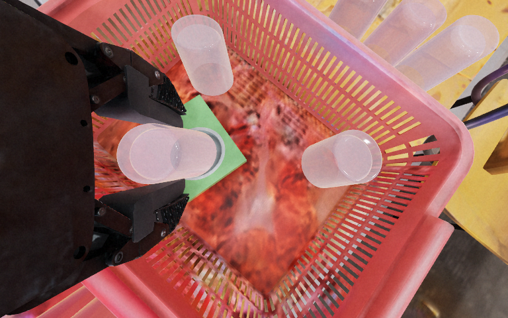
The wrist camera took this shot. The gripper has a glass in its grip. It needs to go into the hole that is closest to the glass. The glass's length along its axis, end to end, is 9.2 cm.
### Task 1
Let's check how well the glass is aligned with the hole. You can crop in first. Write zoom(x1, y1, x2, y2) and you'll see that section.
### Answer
zoom(120, 90, 230, 200)
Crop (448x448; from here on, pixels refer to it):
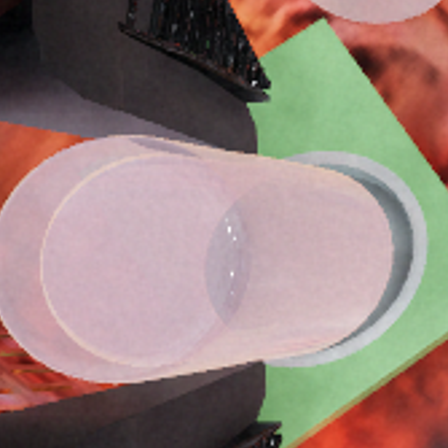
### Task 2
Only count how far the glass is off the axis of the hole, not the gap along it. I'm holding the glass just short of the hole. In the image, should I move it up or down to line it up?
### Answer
up
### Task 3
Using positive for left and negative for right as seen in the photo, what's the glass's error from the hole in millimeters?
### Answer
+2.4 mm
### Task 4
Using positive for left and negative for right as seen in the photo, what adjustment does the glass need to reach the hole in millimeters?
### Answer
-2.4 mm
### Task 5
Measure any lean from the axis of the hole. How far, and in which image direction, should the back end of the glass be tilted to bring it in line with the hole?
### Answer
6° to the right
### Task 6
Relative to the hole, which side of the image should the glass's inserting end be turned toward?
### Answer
Left
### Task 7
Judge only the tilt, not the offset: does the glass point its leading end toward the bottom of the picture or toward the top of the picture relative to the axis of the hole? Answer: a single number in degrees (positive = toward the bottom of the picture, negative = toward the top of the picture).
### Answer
-10
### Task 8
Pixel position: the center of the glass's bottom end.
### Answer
(296, 261)
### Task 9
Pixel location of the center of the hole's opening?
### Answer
(311, 256)
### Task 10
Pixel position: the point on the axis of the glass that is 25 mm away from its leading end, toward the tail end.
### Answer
(261, 262)
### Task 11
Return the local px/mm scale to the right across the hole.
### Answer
3.1
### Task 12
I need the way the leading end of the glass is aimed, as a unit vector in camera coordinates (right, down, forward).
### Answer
[0.06, -0.03, 1.00]
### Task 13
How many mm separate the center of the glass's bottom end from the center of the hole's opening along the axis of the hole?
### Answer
Can't tell exactly at this size: roughly 0 to 19 mm. A closer look would settle it.
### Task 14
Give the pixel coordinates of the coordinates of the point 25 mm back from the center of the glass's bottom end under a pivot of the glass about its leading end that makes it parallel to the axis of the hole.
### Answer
(270, 246)
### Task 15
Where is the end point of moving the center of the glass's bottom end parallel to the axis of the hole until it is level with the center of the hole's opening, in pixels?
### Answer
(303, 265)
